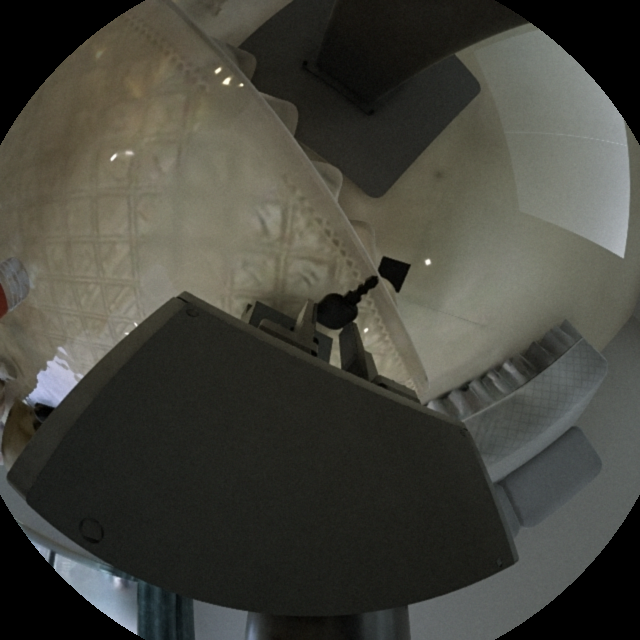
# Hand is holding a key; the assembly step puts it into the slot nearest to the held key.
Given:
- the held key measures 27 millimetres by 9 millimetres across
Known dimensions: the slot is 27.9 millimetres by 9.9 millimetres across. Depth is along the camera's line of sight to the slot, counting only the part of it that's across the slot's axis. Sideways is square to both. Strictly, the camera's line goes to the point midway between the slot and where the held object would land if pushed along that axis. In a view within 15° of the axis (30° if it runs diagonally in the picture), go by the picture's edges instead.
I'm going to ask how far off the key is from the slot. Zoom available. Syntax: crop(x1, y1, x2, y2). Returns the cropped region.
crop(260, 200, 450, 390)
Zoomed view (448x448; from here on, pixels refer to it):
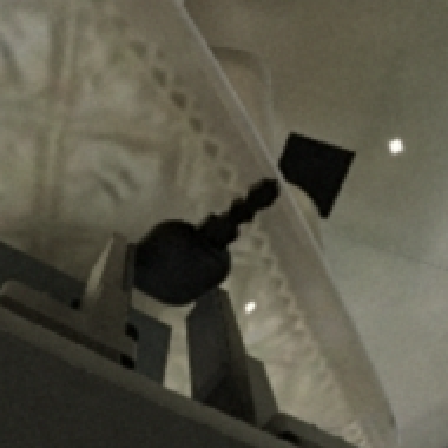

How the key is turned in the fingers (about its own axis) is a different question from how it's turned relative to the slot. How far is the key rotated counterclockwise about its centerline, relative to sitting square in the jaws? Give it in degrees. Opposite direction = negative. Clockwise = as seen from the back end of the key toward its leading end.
-1

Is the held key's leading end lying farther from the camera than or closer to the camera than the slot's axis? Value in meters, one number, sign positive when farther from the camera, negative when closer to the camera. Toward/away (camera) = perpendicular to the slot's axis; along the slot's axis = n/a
0.0077

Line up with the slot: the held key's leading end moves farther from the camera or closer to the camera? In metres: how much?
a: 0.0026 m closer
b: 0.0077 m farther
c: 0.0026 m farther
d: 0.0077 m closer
d

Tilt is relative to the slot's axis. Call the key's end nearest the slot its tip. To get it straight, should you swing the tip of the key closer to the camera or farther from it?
closer

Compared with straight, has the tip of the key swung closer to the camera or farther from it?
farther

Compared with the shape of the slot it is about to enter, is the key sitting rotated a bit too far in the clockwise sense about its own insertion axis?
Yes

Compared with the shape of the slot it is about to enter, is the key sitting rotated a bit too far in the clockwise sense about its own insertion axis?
Yes

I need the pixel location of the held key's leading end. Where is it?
[147, 287]

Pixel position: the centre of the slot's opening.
[104, 324]

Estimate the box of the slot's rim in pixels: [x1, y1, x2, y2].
[69, 299, 138, 348]

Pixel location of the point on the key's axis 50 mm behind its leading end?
[235, 217]

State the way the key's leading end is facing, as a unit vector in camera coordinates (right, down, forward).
[-0.45, 0.37, 0.81]

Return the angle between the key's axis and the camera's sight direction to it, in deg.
36°

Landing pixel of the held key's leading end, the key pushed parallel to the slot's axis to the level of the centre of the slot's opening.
[115, 308]

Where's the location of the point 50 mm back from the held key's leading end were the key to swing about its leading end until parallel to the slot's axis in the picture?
[253, 217]

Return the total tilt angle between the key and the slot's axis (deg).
8°
